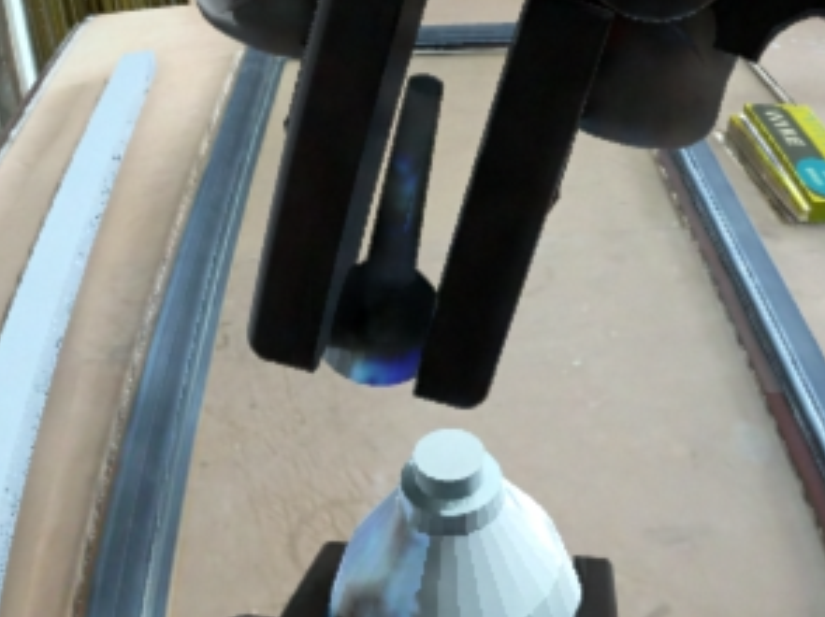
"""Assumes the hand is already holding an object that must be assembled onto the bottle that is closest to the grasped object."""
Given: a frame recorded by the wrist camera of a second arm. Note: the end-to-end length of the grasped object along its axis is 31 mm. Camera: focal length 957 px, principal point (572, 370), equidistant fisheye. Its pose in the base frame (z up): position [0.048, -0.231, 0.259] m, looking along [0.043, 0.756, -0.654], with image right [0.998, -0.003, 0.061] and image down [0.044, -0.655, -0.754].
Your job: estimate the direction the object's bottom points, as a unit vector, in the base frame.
[-0.20, 0.15, -0.97]
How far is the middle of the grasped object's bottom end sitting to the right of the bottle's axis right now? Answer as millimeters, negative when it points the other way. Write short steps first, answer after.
Bottom at (378, 336), bottle at (449, 453)
Gap along the axis ≈ 24.9 mm
Pushed straight on, it lands at (394, 498)
Its miss has a component of 58.1 px left
Scale that way ≈ 8.17 px/mm
Offset = 58.1 / 8.17 = 7.1 mm
So: -7.1
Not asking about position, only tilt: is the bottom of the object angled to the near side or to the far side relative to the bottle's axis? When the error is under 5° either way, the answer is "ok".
far side
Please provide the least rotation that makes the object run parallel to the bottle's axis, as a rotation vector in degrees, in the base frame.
[-9, -11, 0]
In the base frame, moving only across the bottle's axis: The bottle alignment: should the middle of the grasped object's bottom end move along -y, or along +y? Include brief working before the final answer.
Move right ≈ 7.1 mm, along [0.99, 0.16, 0.00]
Move to the far side ≈ 6.9 mm, along [-0.16, 0.99, 0.00]
y: 7.1 × 0.16 + 6.9 × 0.99 = 8.0 mm
So: +y
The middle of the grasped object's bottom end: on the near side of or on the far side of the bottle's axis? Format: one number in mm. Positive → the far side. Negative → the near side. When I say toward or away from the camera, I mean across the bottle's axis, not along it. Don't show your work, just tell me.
-6.9
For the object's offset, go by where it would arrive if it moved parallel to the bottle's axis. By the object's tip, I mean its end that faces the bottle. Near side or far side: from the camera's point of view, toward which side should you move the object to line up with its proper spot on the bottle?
Far side
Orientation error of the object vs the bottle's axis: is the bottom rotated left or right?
left
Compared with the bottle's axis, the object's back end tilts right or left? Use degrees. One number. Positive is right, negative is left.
+10
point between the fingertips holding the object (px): (377, 339)
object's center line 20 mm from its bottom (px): (404, 186)
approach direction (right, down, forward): [-0.06, 0.75, 0.65]
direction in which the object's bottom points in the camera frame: [-0.26, 0.62, 0.74]
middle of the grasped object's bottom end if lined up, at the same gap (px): (443, 292)
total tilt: 14°
